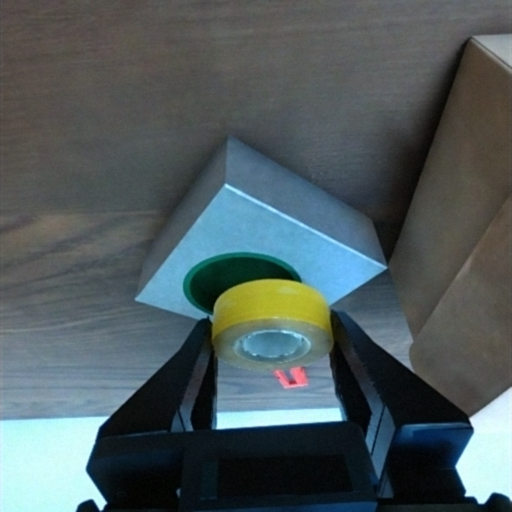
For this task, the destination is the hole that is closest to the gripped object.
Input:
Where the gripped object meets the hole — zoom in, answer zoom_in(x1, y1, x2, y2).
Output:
zoom_in(160, 130, 450, 420)
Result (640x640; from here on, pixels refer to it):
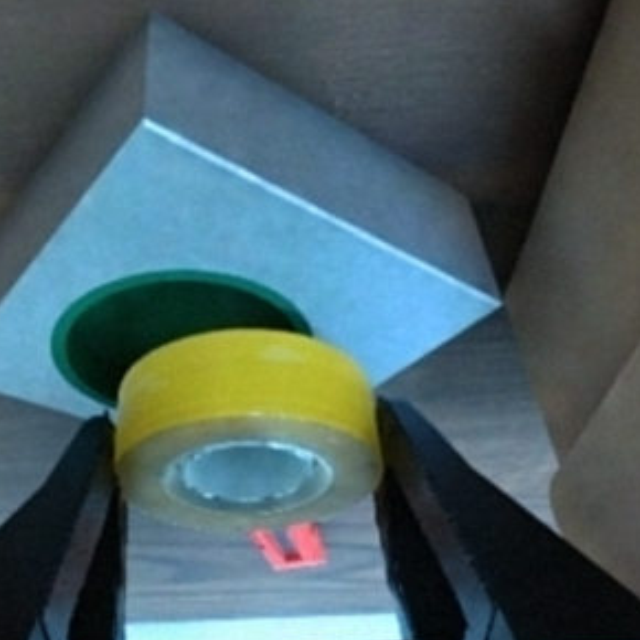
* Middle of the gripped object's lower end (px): (244,399)
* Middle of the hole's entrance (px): (183,354)
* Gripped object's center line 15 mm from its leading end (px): (246,463)
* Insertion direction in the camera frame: [-0.02, -0.76, 0.64]
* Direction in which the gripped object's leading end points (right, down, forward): [-0.01, -0.78, 0.63]
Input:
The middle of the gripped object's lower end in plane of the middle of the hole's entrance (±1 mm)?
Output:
No
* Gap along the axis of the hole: 16.6 mm
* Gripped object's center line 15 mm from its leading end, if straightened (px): (248,462)
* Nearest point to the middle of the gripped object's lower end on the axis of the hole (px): (183,415)
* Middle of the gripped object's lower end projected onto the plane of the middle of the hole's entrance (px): (240,338)
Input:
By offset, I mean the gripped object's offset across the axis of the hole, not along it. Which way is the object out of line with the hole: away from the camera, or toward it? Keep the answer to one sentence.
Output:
It is out of line toward the camera.
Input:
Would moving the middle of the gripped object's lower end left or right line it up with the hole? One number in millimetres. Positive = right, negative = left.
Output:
-13.7
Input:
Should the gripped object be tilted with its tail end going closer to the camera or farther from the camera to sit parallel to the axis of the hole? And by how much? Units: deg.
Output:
Closer, 1 degree
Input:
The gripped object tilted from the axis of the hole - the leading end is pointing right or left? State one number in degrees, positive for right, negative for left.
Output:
1
